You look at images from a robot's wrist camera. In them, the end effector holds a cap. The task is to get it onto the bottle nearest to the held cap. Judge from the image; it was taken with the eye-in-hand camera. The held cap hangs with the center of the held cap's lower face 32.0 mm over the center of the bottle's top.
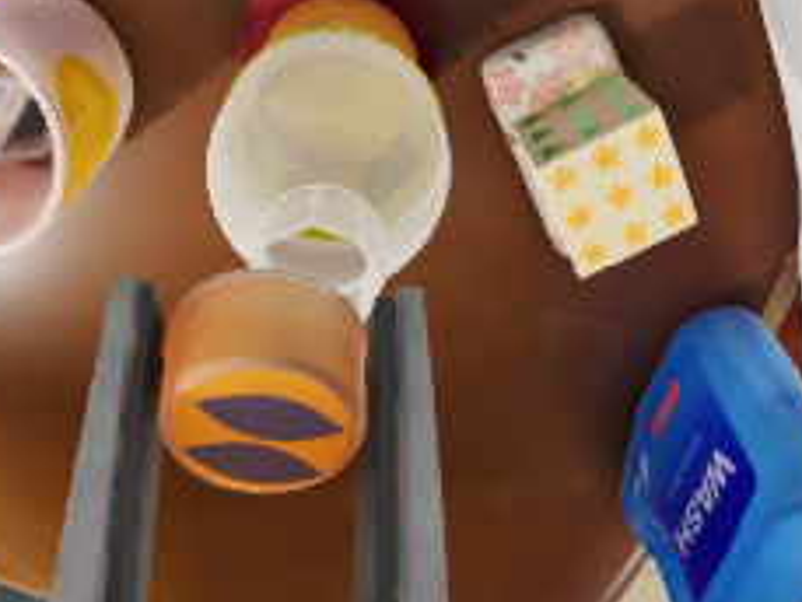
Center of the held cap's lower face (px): (266, 346)
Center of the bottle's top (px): (314, 282)
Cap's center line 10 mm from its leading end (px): (263, 387)
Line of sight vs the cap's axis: 41 degrees
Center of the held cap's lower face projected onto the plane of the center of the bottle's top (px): (284, 256)
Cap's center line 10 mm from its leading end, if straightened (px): (258, 382)
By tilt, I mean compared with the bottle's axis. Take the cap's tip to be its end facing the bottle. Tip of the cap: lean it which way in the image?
Right
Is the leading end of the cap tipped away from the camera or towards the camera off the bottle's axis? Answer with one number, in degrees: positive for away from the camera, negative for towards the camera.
-6
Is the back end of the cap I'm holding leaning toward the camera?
No.
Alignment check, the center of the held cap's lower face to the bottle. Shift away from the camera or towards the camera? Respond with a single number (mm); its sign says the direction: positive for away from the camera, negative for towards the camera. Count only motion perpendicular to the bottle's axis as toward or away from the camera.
5
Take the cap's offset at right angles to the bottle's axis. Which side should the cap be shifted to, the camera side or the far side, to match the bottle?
The far side, 5 mm.
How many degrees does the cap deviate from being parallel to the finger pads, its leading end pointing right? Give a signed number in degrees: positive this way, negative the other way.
0
